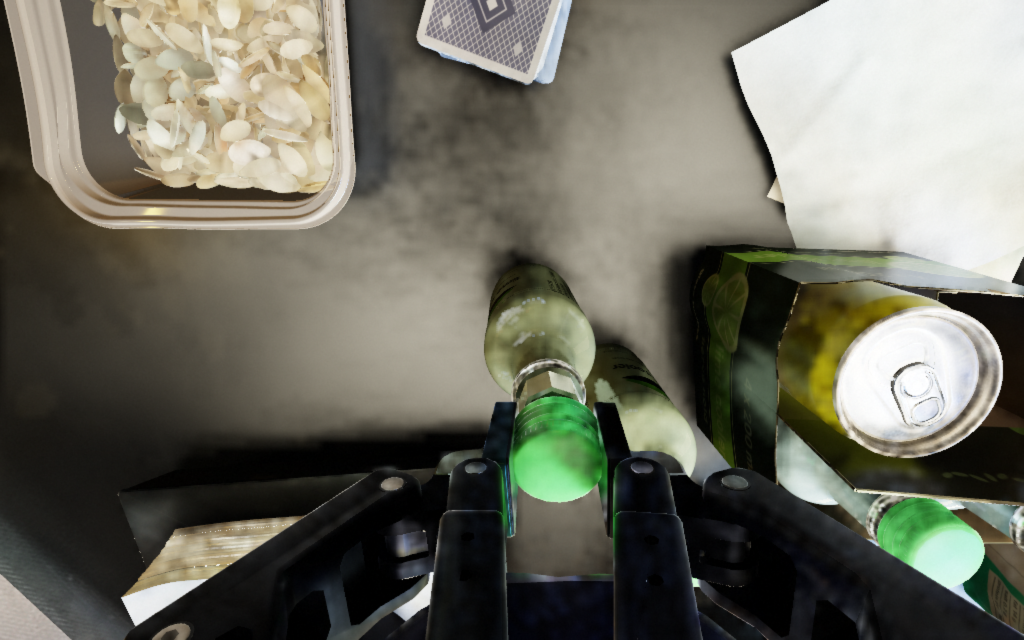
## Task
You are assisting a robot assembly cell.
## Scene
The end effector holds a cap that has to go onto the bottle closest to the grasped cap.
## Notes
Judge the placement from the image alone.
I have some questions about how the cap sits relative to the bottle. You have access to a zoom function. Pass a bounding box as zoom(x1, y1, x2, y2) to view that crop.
zoom(470, 340, 630, 500)
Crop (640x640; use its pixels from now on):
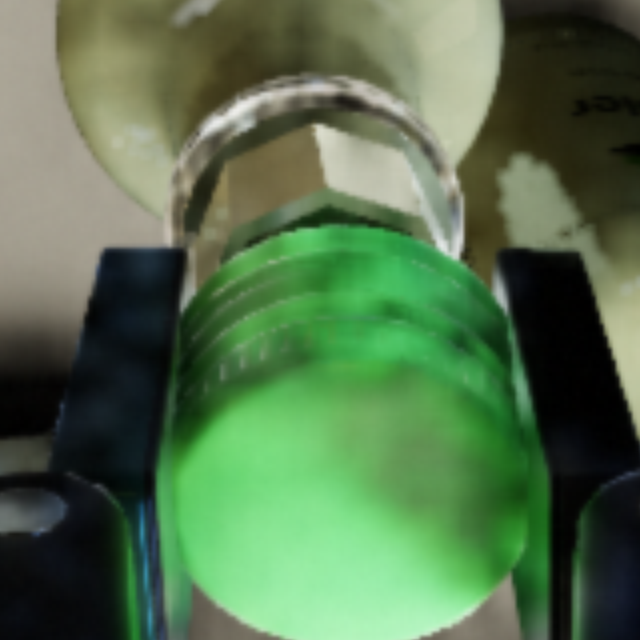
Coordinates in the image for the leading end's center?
[343, 360]
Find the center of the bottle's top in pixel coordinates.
[332, 311]
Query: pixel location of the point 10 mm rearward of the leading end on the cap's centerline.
[344, 447]
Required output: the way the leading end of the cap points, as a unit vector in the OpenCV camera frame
[0.06, -0.42, 0.90]
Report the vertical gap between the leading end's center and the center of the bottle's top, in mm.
7 mm
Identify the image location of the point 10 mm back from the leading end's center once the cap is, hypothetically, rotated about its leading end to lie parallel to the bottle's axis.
[355, 426]
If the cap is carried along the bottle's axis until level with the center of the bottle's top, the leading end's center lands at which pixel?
[335, 318]
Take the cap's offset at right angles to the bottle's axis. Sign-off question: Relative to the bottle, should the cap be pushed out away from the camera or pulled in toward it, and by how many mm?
In toward the camera, 1 mm
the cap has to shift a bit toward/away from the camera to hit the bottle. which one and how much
toward, 1 mm
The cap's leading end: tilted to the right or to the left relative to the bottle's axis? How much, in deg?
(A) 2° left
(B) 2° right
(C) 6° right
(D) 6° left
C
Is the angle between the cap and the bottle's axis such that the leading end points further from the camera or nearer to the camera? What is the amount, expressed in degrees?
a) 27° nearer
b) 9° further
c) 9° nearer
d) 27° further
c
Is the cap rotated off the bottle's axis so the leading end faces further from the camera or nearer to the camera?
nearer
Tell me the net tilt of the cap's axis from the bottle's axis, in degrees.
11°
